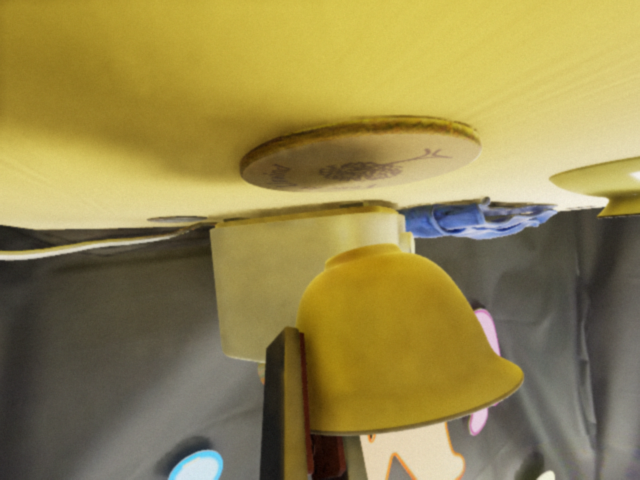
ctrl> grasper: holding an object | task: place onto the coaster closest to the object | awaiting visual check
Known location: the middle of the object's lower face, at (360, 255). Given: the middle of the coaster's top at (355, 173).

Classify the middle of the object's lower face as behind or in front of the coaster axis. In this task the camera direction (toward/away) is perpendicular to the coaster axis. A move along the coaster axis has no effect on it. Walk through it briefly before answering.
Leading end at (360, 255), coaster at (355, 173)
Gap along the axis ≈ 36.1 mm
Pushed straight on, it lands at (355, 175)
Its miss has a component of 1.8 px away from the viewer
Scale that way ≈ 0.47 px/mm
Offset = 1.8 / 0.47 = 3.8 mm
Answer: behind

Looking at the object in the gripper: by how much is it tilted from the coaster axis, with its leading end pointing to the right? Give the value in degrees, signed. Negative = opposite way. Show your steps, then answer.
Leading end at (360, 255)
50 mm back along its center line: (391, 372)
If it were straight, that would be at (368, 364)
The difference has a component of 21.2 px to the right
At about 2.36 px/mm, that's 21.2 / 2.36 = 9.0 mm
Its back end leans asin(9.0 / 50) = 10° that way, so its leading end points to the left
Answer: -10

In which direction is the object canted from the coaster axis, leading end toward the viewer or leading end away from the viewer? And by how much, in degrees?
15° away
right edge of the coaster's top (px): (473, 162)
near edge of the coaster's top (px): (352, 135)
